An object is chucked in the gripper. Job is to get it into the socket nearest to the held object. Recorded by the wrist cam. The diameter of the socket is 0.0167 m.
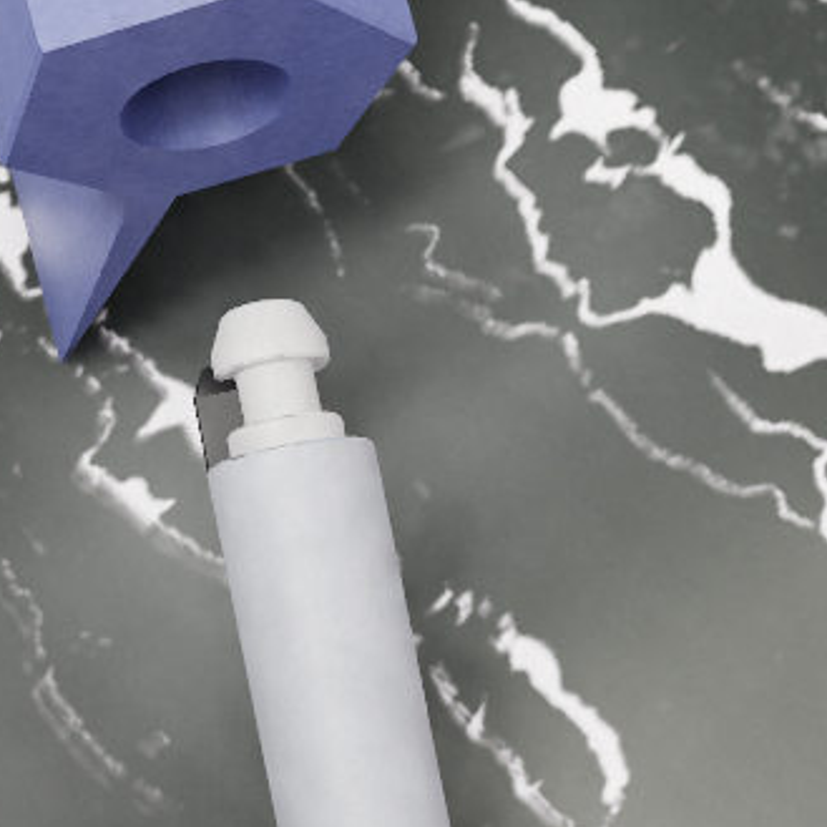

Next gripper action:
Swing the object's back end 3 degrees right and 3 degrees toward the camera, pivoting on its leading end. Move the object 2 mm toward the camera. Then push it straight in.

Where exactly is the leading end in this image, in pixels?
[261, 311]

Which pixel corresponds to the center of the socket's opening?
[207, 106]

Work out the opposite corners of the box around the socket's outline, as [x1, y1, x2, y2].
[119, 59, 294, 149]

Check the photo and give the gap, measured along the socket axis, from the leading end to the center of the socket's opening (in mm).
19

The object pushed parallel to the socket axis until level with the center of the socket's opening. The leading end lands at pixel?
[210, 115]

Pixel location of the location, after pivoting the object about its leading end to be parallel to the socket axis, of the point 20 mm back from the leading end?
[314, 515]

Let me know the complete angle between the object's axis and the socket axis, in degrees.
5
